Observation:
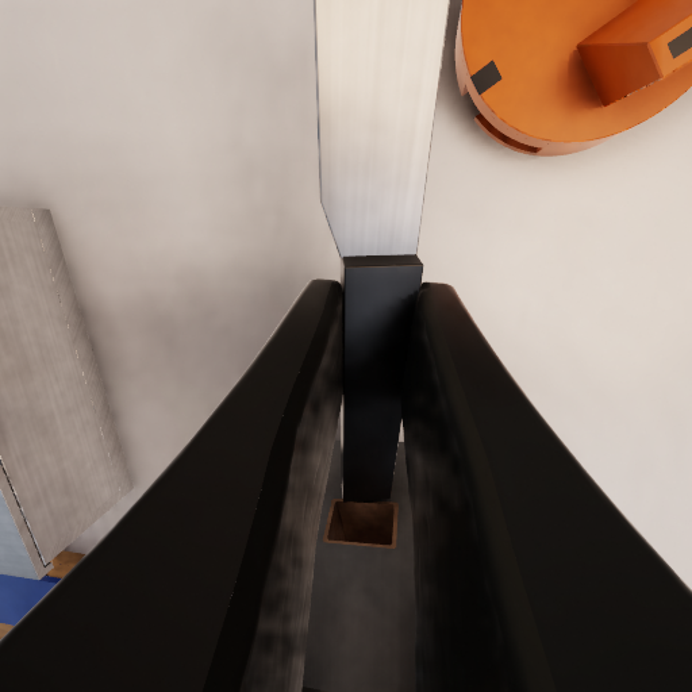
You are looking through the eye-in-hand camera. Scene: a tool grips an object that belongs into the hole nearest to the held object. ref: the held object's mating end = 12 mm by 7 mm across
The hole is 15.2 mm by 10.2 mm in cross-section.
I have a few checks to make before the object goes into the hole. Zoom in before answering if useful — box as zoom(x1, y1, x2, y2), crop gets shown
zoom(240, 320, 490, 570)
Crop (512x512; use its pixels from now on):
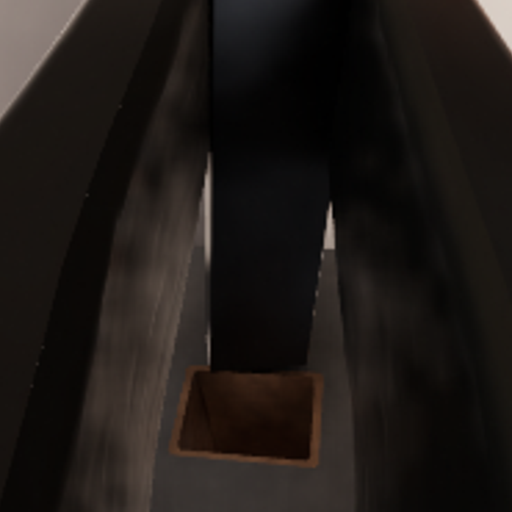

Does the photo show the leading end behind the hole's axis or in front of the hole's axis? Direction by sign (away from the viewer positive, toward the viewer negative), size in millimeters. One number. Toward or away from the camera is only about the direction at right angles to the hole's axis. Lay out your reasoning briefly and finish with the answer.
Leading end at (255, 344), hole at (247, 412)
Gap along the axis ≈ 1.7 mm
Pushed straight in, it lands at (256, 352)
Its miss has a component of 56.2 px away from the viewer
Scale that way ≈ 7.37 px/mm
Offset = 56.2 / 7.37 = 7.6 mm
Answer: 7.6

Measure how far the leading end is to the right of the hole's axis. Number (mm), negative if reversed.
2.5

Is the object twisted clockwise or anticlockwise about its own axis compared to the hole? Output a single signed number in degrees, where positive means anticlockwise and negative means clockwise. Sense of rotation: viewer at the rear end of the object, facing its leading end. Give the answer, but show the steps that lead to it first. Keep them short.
Across its leading end, its midline runs from (207, 348) to (302, 340)
Matched to the hole, that would run from (208, 336) to (302, 351)
So it's rolled about 15° anticlockwise
Answer: 15

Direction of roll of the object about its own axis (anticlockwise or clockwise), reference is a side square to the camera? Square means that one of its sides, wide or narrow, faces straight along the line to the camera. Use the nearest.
Anticlockwise

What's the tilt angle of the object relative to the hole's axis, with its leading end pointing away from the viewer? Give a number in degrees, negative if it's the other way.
6

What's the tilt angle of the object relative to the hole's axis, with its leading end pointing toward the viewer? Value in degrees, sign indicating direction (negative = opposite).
-6

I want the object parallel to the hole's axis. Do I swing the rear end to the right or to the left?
Left

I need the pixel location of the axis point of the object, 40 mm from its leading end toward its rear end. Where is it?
(271, 96)

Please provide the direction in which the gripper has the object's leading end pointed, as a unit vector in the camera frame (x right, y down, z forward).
[-0.01, 0.81, 0.58]

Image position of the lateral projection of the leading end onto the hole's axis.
(246, 403)
